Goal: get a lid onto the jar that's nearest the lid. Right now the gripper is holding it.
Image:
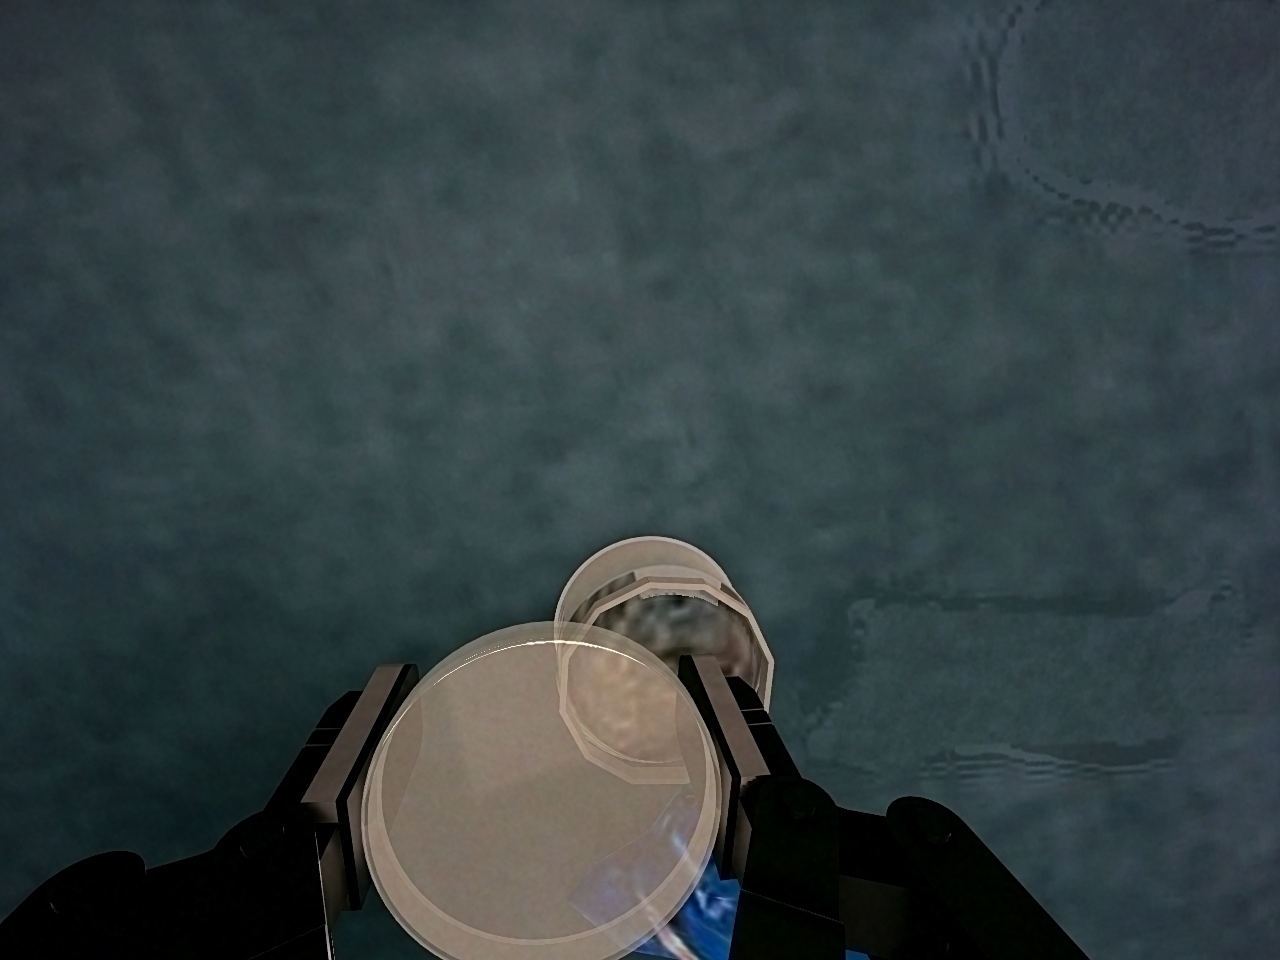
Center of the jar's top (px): [668, 686]
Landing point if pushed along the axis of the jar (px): [553, 691]
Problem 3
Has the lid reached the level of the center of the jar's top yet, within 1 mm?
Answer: No
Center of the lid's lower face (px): [549, 784]
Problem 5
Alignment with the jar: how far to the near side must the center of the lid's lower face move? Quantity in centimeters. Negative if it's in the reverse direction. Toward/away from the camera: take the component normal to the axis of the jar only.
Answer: -0.42
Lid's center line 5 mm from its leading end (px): [548, 801]
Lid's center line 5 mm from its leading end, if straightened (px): [548, 804]
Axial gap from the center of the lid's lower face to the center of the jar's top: 3.31 cm
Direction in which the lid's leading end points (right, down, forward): [-0.12, -0.05, 0.99]
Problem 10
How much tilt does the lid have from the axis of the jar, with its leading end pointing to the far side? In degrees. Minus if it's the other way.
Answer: 5.5
